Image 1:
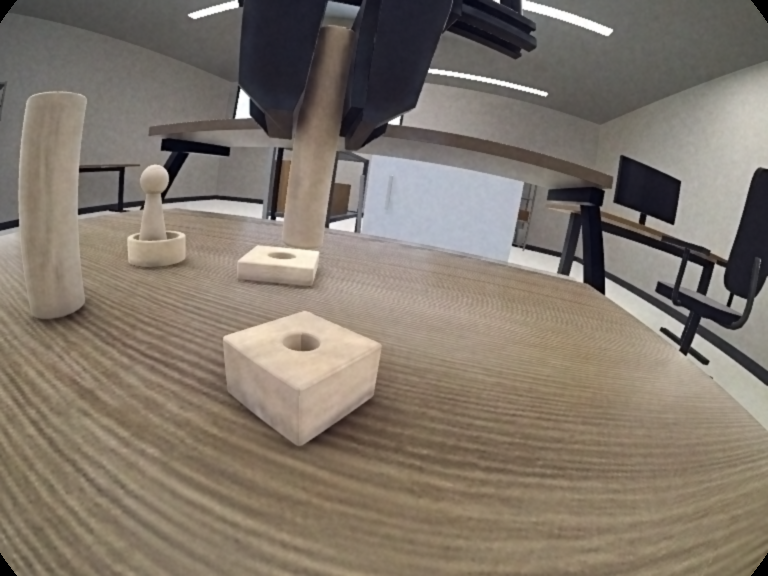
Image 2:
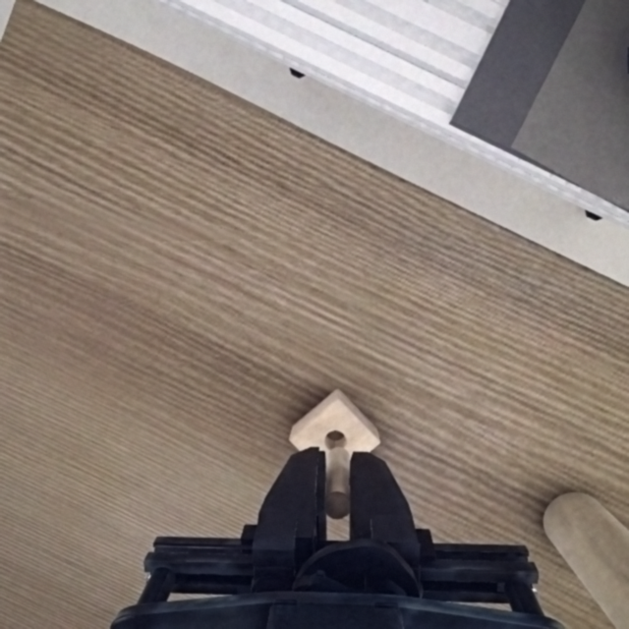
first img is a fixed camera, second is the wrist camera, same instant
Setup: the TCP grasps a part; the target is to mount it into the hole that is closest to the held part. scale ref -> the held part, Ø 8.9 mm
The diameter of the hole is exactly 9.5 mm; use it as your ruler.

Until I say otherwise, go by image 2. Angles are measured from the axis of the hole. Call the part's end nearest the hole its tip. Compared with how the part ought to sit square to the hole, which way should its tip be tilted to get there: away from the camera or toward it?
Toward it

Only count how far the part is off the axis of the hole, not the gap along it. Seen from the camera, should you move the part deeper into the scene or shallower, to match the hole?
Deeper

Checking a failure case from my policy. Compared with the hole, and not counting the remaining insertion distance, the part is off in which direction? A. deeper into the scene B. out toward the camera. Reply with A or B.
B

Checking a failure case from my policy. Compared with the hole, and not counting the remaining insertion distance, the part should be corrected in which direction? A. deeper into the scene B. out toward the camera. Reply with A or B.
A

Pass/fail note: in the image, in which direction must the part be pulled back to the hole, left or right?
Left

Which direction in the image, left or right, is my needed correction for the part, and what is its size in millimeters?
Left, 1.6 mm

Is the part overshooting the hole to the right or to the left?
right
